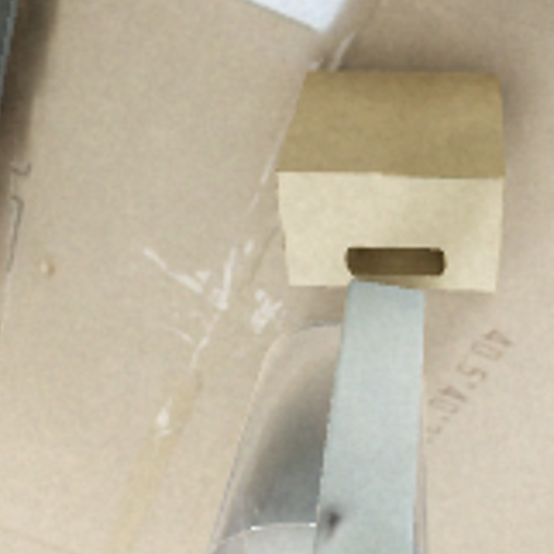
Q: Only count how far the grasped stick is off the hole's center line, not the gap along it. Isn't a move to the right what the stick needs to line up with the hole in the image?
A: Yes
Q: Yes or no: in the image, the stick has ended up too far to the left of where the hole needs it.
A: Yes
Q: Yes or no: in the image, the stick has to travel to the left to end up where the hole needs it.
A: No
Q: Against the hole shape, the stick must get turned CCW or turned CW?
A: CCW
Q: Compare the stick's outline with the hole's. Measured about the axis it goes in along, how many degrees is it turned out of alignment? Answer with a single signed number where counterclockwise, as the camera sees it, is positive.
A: -7 degrees
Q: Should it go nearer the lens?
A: Yes
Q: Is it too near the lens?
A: No
